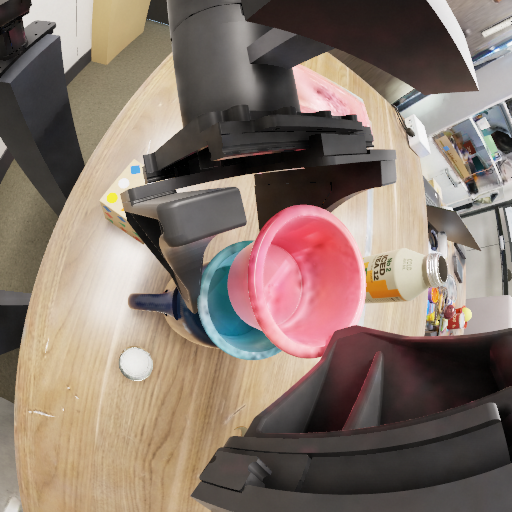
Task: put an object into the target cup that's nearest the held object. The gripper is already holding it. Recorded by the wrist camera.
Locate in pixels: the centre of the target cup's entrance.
(258, 299)
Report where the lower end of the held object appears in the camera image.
(267, 285)
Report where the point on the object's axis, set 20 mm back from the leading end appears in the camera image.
(287, 283)
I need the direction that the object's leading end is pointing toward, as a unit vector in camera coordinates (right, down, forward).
[-0.48, 0.14, 0.87]
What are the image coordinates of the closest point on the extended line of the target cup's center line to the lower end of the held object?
(264, 299)
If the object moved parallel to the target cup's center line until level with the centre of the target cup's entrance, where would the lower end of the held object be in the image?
(262, 286)
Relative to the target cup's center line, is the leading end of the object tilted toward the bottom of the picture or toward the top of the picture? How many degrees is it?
1° up
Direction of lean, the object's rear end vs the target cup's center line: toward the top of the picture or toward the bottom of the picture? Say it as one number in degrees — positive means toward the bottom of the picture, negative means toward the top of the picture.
1
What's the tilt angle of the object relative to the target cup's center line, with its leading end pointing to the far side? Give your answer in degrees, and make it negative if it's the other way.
-2
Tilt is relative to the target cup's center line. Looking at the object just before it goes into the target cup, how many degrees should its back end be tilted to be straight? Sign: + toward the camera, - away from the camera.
+2°
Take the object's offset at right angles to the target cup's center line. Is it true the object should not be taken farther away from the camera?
Yes
